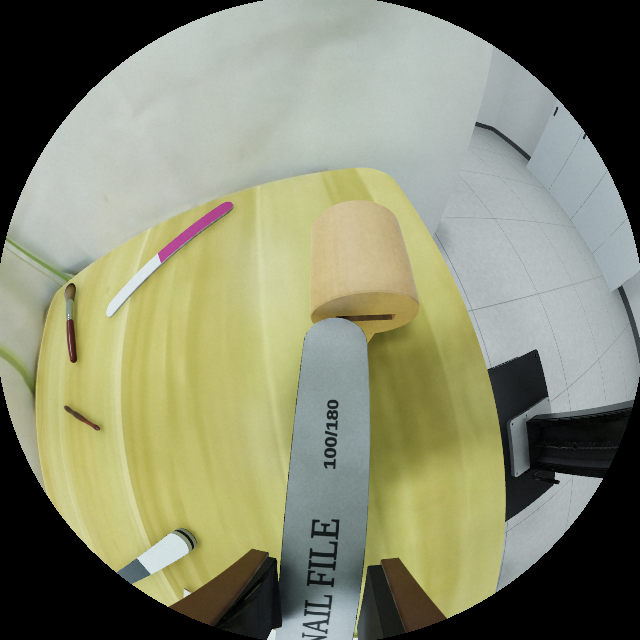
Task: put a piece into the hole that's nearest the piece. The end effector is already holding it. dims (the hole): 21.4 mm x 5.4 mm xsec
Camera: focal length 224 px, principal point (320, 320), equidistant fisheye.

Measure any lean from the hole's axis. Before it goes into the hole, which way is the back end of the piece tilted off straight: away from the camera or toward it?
The back end is tilted 16° toward the camera.
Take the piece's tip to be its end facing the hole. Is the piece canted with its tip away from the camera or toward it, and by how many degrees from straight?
Tip away from the camera, 16°
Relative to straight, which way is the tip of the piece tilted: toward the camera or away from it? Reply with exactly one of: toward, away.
away
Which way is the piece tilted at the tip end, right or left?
Right
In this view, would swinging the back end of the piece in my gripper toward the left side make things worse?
Yes
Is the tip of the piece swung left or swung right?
It's swung right.
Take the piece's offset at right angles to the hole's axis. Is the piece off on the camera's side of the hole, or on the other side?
the camera's side
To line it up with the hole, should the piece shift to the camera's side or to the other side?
the other side
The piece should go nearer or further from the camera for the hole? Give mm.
Further, 6 mm.
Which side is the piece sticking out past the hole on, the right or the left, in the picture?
left
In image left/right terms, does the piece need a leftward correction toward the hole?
No
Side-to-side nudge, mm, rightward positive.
10 mm
